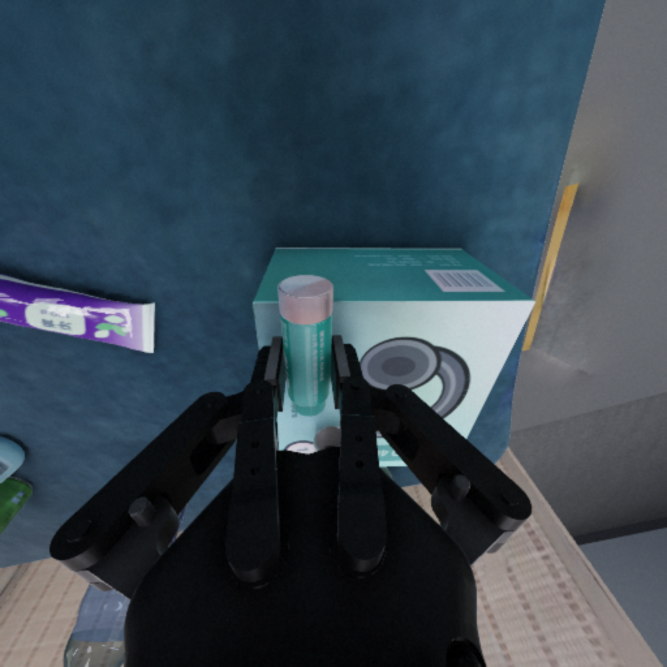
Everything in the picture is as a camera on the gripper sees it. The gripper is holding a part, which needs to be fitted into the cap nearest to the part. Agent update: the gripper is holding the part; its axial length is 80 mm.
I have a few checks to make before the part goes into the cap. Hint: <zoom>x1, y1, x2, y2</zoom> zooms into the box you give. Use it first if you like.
<zoom>200, 290, 430, 520</zoom>
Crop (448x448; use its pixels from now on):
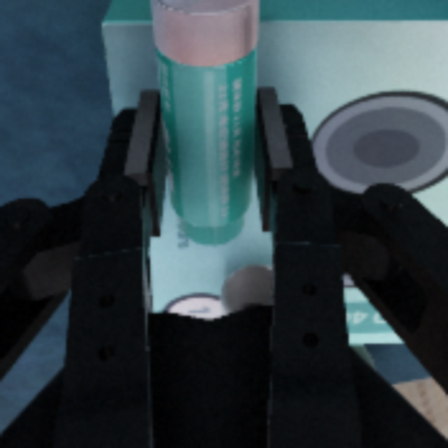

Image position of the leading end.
(212, 219)

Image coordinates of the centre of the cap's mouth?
(256, 292)

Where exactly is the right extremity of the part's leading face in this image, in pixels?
(245, 219)

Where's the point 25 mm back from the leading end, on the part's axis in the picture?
(210, 161)

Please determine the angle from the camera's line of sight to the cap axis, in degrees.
36

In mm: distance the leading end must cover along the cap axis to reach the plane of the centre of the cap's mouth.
36.4 mm

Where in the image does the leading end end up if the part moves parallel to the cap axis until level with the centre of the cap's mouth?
(214, 290)

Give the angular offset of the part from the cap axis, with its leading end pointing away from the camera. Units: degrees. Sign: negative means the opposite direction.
1

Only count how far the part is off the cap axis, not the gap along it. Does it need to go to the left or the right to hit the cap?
right

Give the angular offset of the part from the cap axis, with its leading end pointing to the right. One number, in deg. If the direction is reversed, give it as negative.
0

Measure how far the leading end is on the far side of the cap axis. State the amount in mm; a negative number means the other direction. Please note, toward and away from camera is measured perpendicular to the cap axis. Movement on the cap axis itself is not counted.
0.7
